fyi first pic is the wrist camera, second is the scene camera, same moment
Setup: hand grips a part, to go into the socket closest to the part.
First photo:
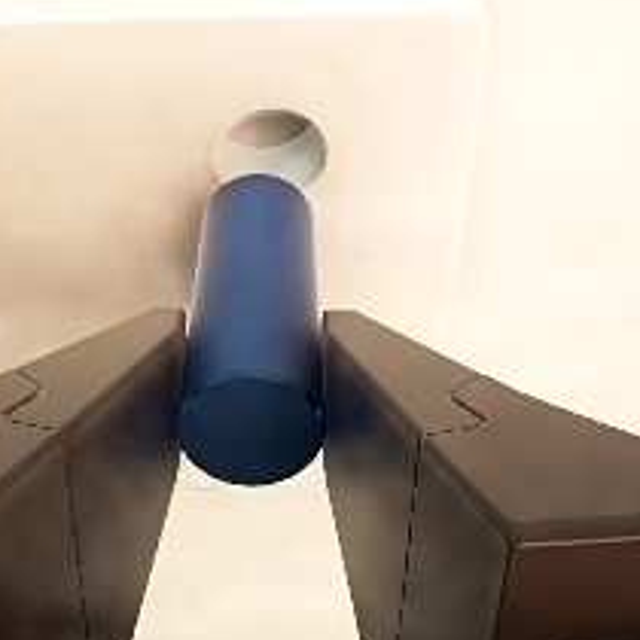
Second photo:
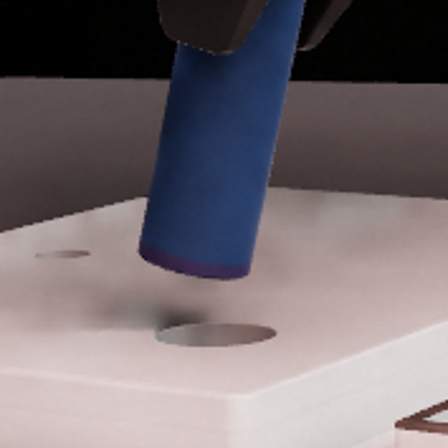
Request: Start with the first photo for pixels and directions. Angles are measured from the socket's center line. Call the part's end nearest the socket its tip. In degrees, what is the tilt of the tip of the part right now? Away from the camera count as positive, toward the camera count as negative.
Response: +12°

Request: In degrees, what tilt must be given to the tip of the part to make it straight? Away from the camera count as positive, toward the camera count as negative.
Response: -12°

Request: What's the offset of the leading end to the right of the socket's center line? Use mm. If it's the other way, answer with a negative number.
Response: -3

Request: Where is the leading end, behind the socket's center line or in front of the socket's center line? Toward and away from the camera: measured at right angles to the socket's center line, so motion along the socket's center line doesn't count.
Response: Behind

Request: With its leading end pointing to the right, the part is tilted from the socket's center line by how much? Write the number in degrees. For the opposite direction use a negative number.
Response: 4

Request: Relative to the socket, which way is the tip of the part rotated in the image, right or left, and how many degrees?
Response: Right, 4 degrees

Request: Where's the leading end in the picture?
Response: (258, 222)

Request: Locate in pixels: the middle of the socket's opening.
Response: (270, 156)

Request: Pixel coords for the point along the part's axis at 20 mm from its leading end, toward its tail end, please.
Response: (255, 294)

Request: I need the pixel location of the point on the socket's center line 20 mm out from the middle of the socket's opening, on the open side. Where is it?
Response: (282, 244)

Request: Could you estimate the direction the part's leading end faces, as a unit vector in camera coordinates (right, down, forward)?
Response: [0.02, -0.35, 0.94]

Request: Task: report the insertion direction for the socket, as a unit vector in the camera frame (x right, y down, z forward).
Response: [-0.07, -0.53, 0.84]

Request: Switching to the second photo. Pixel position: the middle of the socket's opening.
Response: (215, 334)

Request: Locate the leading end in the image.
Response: (193, 264)

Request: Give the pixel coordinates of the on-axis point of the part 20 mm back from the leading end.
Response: (220, 126)

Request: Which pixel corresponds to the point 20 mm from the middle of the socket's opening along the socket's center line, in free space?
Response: (211, 191)

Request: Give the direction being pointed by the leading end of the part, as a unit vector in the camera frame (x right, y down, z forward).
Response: [-0.20, 0.96, 0.21]

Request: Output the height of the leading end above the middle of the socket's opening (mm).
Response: 9

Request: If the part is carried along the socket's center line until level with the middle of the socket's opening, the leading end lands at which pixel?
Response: (195, 327)

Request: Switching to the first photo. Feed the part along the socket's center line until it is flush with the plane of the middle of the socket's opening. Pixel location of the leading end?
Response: (254, 184)
